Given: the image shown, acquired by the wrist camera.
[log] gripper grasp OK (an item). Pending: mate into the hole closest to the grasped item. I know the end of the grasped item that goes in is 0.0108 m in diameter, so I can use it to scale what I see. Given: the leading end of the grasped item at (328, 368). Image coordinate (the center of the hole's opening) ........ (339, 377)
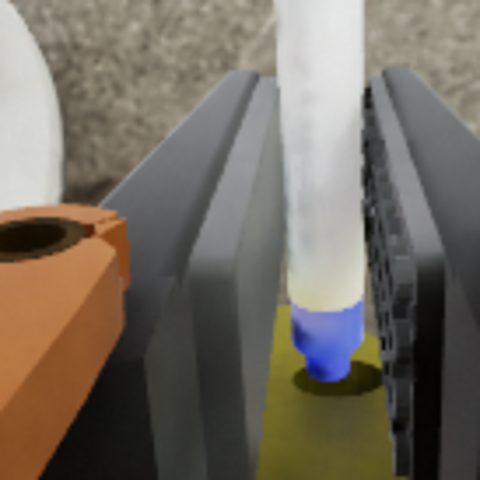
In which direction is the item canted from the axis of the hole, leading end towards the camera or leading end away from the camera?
away
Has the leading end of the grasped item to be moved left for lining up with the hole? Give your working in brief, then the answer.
Leading end at (328, 368), hole at (339, 377)
Gap along the axis ≈ 1.5 mm
Pushed straight in, it lands at (328, 377)
Its miss has a component of 10.7 px left
Scale that way ≈ 6.53 px/mm
Offset = 10.7 / 6.53 = 1.6 mm
So: no
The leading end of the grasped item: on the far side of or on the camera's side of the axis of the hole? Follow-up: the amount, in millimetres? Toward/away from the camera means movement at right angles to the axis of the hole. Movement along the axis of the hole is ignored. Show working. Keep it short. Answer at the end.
Leading end at (328, 368), hole at (339, 377)
Gap along the axis ≈ 1.5 mm
Pushed straight in, it lands at (328, 377)
Its miss has a component of 0.2 px away from the camera
Scale that way ≈ 2.62 px/mm
Offset = 0.2 / 2.62 = 0.1 mm
So: far side, 0.1 mm
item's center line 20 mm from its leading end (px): (325, 250)
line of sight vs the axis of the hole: 67°
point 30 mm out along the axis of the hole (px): (334, 184)
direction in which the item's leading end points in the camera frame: [0.01, 0.91, 0.40]
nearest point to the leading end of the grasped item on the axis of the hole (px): (338, 368)
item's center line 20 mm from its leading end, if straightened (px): (324, 241)
